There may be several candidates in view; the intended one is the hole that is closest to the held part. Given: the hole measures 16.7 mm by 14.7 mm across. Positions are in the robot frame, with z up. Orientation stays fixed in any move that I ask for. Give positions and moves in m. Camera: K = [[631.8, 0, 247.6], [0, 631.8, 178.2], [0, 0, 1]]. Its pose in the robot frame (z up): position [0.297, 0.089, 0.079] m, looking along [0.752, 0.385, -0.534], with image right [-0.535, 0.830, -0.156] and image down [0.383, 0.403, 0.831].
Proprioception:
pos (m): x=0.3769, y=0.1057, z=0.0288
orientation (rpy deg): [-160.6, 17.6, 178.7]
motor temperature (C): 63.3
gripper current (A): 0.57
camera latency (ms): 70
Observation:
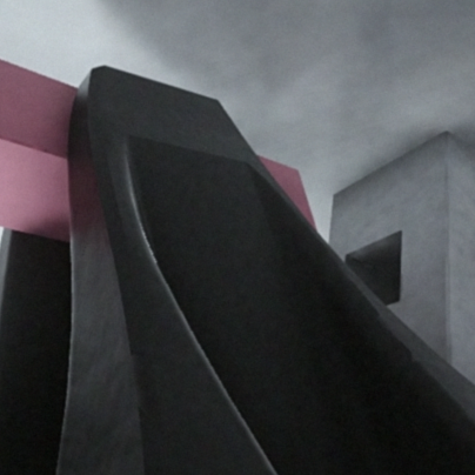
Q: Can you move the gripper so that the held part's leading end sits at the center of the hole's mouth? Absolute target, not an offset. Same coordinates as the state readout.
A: x=0.3829, y=0.1315, z=0.0263
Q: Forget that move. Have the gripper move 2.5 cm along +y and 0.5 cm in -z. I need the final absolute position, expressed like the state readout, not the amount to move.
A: x=0.3769, y=0.1307, z=0.0238
